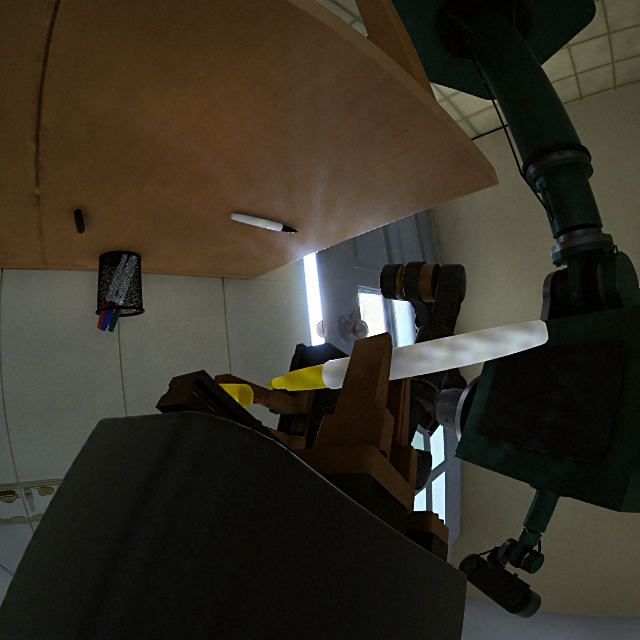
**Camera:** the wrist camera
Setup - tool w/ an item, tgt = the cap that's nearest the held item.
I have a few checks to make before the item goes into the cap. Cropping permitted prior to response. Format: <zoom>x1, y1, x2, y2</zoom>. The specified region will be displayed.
<zoom>170, 310, 340, 480</zoom>
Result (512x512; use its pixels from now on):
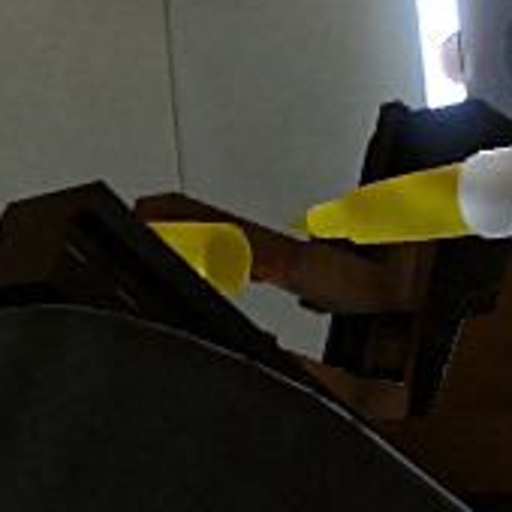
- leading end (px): [290, 225]
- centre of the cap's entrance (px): [227, 258]
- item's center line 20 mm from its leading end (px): [388, 211]
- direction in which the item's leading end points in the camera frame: [-0.83, 0.23, 0.52]
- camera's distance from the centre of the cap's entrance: 18.6 cm
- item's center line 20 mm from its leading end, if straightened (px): [394, 224]
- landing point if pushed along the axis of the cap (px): [184, 226]
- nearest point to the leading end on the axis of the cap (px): [333, 260]
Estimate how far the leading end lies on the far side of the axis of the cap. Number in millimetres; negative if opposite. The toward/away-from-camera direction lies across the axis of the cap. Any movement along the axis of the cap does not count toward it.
-11
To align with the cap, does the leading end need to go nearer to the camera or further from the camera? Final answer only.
further
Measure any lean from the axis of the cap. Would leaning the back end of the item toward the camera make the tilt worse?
Yes
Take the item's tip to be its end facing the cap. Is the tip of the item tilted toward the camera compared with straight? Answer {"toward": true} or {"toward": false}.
{"toward": false}
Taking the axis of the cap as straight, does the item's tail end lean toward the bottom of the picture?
no
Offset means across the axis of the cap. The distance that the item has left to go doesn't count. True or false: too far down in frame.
False
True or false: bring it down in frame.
True
